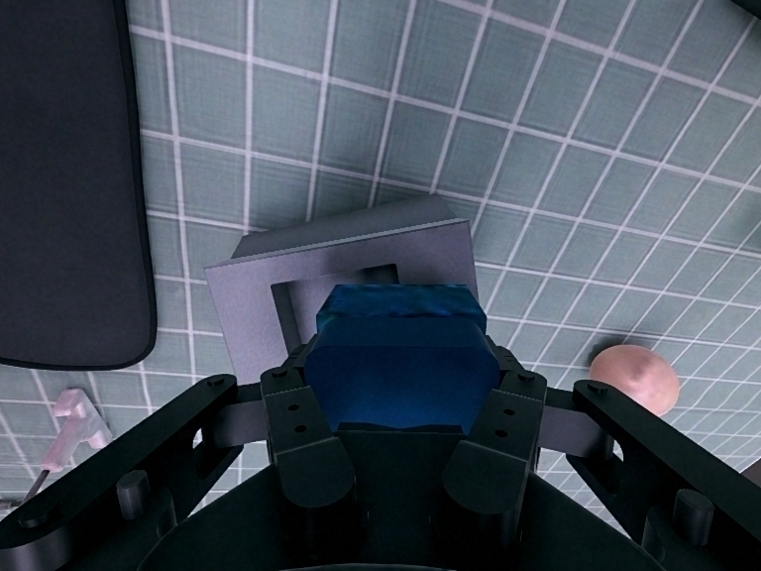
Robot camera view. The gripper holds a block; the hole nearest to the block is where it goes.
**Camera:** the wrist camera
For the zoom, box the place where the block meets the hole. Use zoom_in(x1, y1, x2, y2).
zoom_in(190, 130, 610, 550)
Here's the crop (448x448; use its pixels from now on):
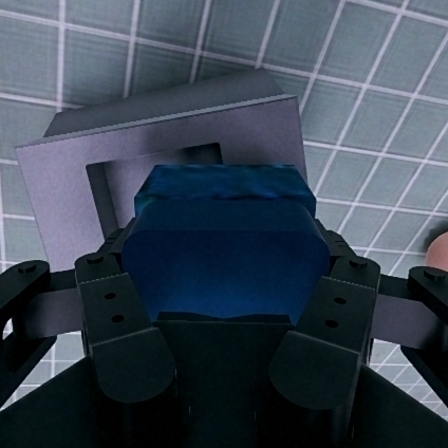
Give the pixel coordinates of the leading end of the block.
(223, 228)
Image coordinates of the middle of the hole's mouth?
(164, 217)
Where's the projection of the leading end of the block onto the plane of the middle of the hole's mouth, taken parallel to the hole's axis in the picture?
(223, 225)
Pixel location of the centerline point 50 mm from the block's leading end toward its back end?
(223, 296)
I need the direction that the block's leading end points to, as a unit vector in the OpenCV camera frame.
[0.06, -0.29, 0.95]
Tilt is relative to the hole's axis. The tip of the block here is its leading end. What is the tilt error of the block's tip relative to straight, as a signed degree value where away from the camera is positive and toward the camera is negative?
-4°
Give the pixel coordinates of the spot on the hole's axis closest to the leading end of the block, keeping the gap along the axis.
(163, 220)
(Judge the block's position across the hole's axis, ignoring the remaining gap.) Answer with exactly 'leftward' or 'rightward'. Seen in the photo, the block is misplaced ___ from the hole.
rightward
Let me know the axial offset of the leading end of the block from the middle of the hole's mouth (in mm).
4 mm
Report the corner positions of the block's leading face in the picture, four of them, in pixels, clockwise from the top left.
(153, 164), (295, 164), (288, 287), (161, 284)
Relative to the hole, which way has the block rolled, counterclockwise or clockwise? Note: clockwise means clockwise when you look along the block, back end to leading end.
clockwise
